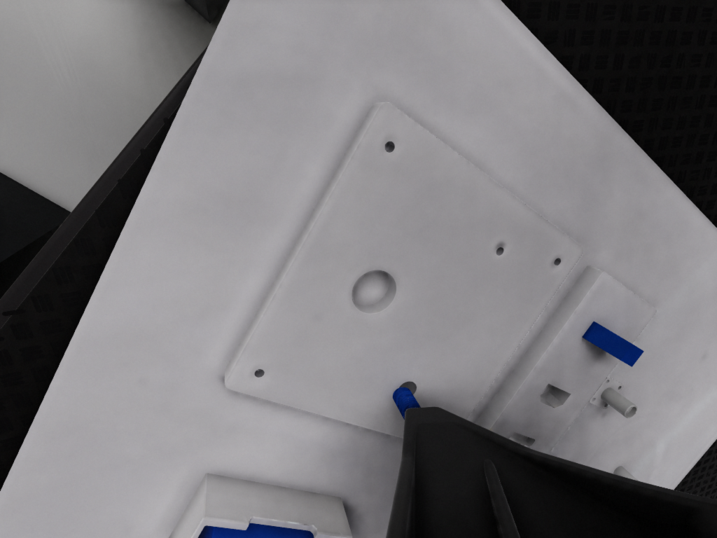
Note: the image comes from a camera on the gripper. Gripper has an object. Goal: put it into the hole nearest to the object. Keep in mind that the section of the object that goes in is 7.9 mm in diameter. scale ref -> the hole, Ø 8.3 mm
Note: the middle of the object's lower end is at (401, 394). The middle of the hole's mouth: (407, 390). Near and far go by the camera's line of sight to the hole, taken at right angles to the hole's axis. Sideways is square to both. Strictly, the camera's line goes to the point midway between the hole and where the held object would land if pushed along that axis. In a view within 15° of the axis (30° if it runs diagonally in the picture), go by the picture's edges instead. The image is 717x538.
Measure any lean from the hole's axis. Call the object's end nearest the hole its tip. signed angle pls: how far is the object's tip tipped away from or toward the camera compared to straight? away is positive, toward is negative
+8°
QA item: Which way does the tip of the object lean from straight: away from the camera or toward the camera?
The tip leans 8° away from the camera.
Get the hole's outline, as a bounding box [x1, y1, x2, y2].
[398, 381, 416, 398]
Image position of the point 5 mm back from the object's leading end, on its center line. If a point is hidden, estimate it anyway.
(405, 401)
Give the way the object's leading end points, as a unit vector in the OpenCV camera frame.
[-0.22, -0.25, 0.94]
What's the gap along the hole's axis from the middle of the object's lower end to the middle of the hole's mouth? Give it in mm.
1.6 mm
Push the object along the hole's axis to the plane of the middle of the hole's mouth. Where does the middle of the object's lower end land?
(400, 392)
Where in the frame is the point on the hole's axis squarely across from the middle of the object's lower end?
(408, 392)
